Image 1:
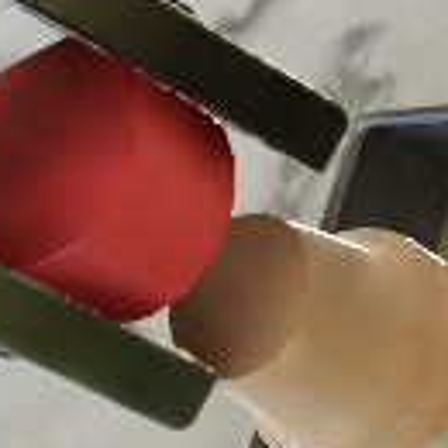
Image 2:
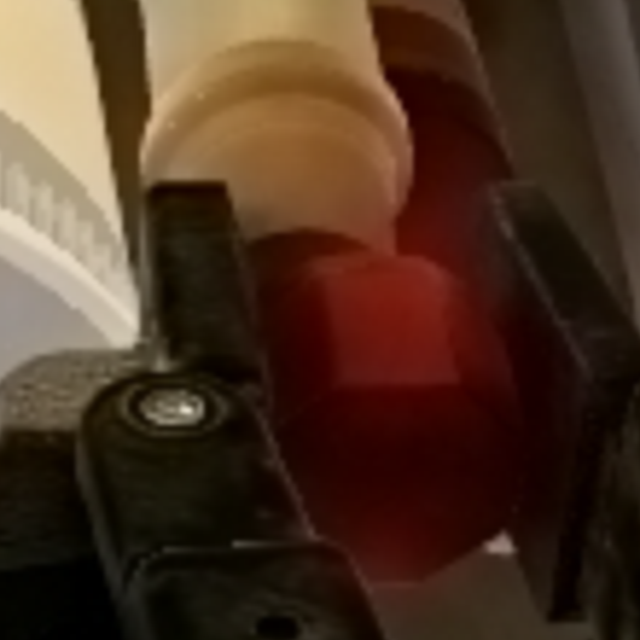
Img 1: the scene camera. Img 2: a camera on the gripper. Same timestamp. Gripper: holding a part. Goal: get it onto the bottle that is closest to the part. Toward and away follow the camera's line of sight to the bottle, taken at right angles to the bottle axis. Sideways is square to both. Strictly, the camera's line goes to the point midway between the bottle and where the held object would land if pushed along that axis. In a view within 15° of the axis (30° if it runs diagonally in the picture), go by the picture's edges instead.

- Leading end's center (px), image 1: (139, 209)
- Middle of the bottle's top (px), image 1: (237, 295)
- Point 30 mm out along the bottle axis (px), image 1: (38, 197)
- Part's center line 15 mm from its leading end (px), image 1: (36, 155)
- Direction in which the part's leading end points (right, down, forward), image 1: [0.58, 0.32, 0.75]
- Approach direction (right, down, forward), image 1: [0.57, 0.31, 0.76]
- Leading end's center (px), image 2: (355, 361)
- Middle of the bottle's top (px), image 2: (297, 304)
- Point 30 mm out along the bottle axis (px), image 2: (334, 563)
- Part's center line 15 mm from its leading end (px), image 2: (380, 493)
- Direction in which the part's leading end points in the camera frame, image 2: [0.00, -0.60, 0.80]
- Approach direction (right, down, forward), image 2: [0.01, -0.61, 0.79]
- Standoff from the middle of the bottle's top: 12.5 mm
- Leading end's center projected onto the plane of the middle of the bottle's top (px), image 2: (338, 261)
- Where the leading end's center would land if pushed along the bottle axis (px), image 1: (218, 250)
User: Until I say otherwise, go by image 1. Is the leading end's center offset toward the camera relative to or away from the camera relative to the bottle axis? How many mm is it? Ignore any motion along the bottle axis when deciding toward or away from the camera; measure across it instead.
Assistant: Away, 5.1 mm
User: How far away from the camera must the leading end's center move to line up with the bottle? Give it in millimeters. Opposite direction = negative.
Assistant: -5.1
